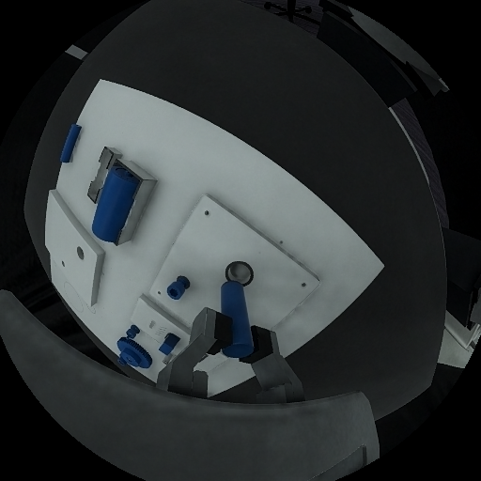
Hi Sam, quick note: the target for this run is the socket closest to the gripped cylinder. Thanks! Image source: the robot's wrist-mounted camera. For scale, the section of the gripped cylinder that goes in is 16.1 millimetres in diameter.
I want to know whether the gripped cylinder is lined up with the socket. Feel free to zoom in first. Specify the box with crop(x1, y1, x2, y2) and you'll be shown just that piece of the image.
crop(180, 240, 300, 360)
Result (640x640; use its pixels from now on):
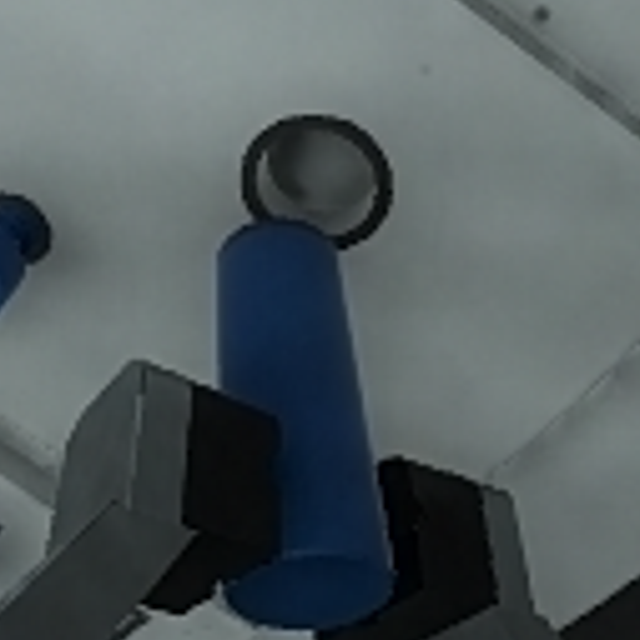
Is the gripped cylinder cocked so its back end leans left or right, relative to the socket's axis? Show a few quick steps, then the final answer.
Leading end at x=277, y=262
30 mm back along its center line: x=291, y=440
If it were straight, that would be at x=225, y=404
The difference has a component of 75.1 px right
At about 9.54 px/mm, that's 75.1 / 9.54 = 7.9 mm
Its back end leans asin(7.9 / 30) = 15° that way, so its leading end points left
=> right
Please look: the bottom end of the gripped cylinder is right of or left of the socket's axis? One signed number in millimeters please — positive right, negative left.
-1.4
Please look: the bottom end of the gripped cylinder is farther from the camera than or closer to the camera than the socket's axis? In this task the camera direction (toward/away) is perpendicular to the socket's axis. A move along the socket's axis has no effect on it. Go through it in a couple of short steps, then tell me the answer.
Leading end at x=277, y=262, socket at x=315, y=185
Gap along the axis ≈ 14.1 mm
Pushed straight in, it lands at x=295, y=213
Its miss has a component of 33.2 px farther from the camera
Scale that way ≈ 6.11 px/mm
Offset = 33.2 / 6.11 = 5.4 mm
=> farther
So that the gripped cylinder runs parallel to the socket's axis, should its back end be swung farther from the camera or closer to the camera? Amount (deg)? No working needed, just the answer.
6° closer
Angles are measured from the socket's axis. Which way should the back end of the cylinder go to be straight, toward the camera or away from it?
Toward the camera, by 6°.
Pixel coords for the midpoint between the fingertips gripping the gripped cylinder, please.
x=296, y=448
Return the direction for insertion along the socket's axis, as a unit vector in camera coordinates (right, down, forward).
[0.14, -0.26, 0.96]
